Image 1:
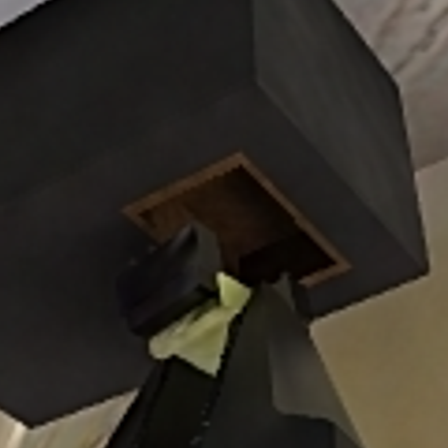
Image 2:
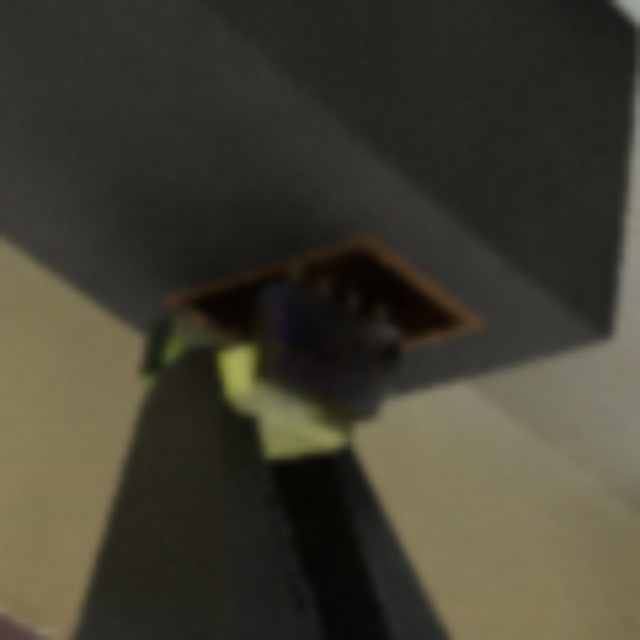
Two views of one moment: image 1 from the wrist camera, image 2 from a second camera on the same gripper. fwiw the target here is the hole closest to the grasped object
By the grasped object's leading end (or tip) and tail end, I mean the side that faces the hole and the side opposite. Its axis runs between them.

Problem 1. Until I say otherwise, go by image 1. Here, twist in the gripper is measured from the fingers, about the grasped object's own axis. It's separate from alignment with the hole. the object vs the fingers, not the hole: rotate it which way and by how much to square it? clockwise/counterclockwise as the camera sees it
clockwise, 5°
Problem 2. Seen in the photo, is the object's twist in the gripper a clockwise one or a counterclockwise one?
It's a counterclockwise twist.
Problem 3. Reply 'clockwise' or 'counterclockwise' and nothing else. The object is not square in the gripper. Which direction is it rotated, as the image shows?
counterclockwise
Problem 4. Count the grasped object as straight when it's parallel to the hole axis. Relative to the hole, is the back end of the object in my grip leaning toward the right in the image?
Yes
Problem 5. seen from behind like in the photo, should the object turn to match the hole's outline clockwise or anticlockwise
clockwise
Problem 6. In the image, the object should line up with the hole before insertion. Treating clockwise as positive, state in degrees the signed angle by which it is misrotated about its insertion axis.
-8°
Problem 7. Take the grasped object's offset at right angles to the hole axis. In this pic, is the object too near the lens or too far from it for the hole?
Too far
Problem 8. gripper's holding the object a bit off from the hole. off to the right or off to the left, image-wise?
to the left
